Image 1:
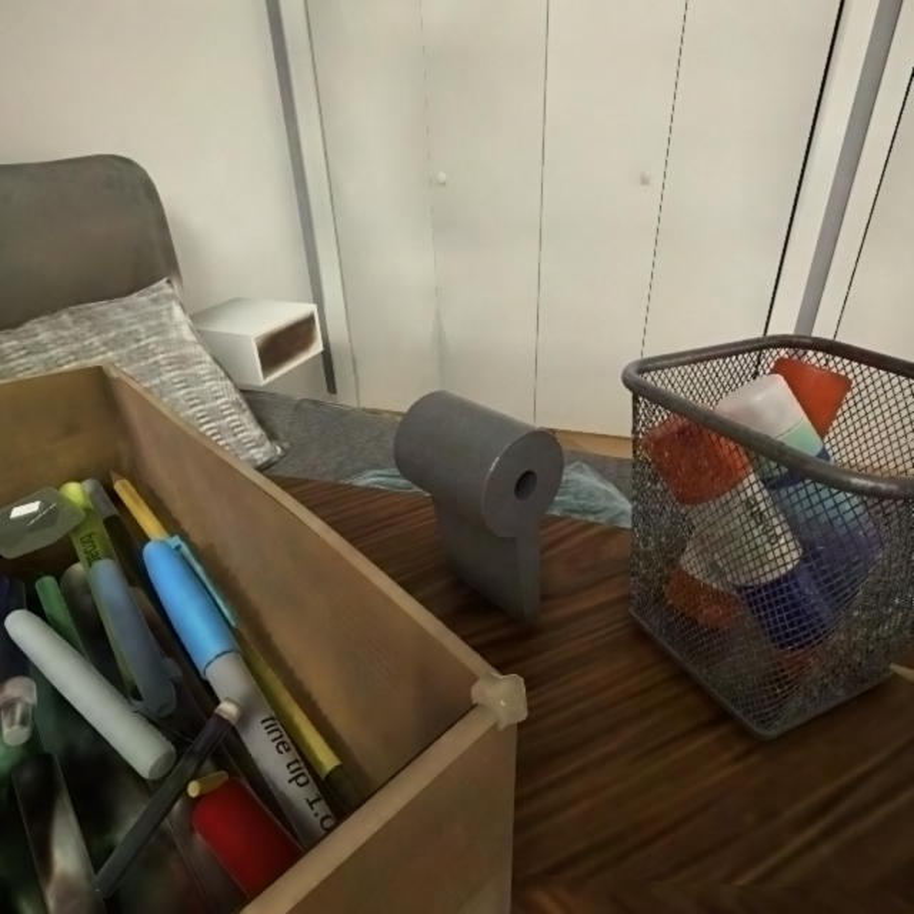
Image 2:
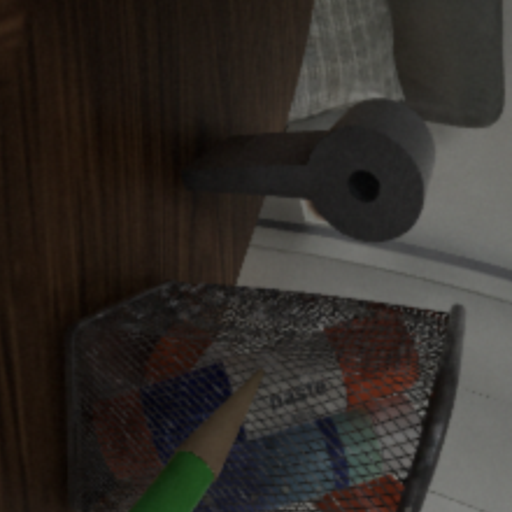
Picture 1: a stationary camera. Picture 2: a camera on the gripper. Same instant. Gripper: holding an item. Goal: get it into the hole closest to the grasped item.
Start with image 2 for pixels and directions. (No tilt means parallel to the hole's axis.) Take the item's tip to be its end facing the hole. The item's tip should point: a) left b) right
a
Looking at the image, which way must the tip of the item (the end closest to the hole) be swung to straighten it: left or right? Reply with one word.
left
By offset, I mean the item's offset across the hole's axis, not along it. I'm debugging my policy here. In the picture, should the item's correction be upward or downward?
Downward
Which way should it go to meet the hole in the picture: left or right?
Left
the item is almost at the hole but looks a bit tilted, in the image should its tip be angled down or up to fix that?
its tip should be angled down.
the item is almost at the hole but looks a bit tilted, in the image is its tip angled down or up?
its tip is angled up.
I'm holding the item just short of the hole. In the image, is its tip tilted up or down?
Up
